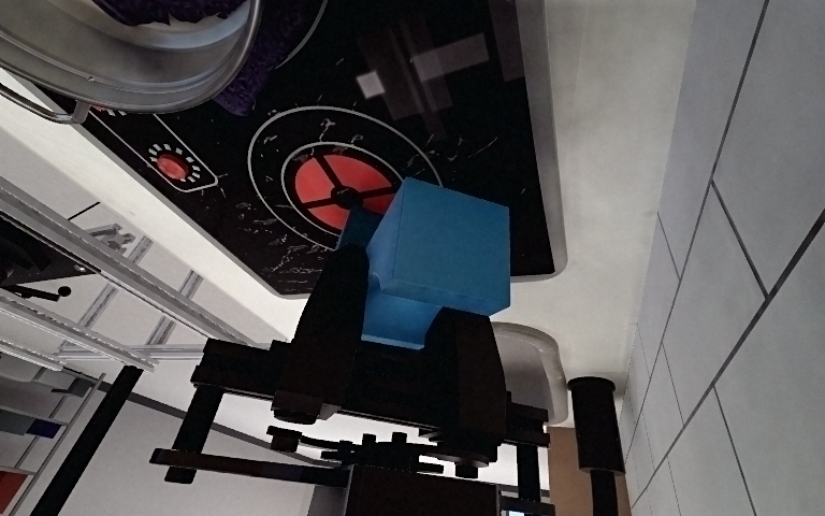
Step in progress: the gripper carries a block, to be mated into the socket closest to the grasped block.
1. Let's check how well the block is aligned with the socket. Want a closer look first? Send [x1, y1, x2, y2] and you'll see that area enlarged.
[230, 120, 560, 450]
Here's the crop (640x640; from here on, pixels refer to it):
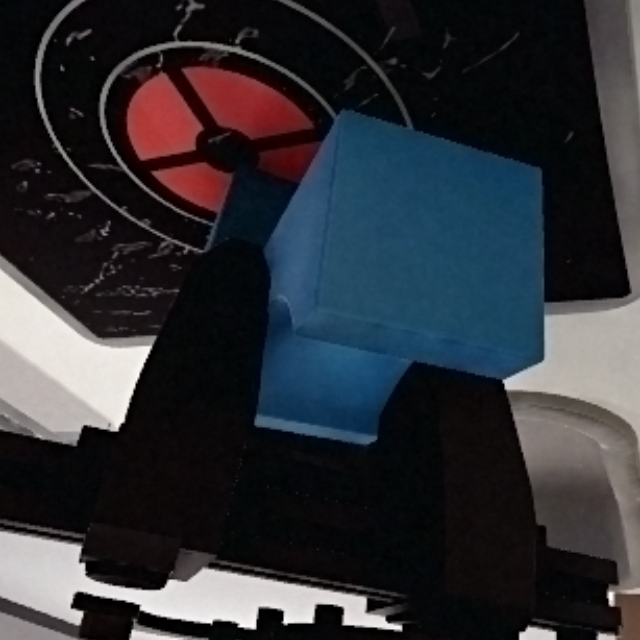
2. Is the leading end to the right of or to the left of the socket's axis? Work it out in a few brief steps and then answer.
Leading end at (304, 363), socket at (298, 370)
Gap along the axis ≈ 7.4 mm
Pushed straight in, it lands at (293, 377)
Its miss has a component of 5.1 px to the left
Scale that way ≈ 4.72 px/mm
Offset = 5.1 / 4.72 = 1.1 mm
=> Left
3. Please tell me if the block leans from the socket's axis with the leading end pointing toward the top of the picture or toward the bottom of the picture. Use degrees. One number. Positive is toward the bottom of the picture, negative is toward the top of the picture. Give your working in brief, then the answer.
Leading end at (304, 363)
50 mm back along its center line: (403, 267)
If it were straight, that would be at (411, 222)
The difference has a component of 45.0 px toward the bottom of the picture
At about 5.95 px/mm, that's 45.0 / 5.95 = 7.6 mm
Its rear end leans asin(7.6 / 50) = 9° that way, so its leading end points toward the top of the picture
=> -9
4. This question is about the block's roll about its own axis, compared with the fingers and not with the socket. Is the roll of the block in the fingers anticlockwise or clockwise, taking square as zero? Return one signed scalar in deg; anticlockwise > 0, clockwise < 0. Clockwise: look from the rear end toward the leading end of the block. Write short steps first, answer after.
Across its leading end, its midline runs from (231, 348) to (372, 377)
Square in the fingers, that would run from (232, 344) to (372, 381)
So it's rolled about 3° anticlockwise
=> 3
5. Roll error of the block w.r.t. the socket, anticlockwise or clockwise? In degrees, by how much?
5° anticlockwise
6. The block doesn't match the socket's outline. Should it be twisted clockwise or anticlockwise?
clockwise
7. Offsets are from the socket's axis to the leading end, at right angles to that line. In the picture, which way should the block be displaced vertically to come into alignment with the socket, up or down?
Up
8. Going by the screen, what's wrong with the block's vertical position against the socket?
It's low
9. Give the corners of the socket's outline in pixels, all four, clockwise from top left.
(236, 279), (383, 326), (365, 468), (196, 423)
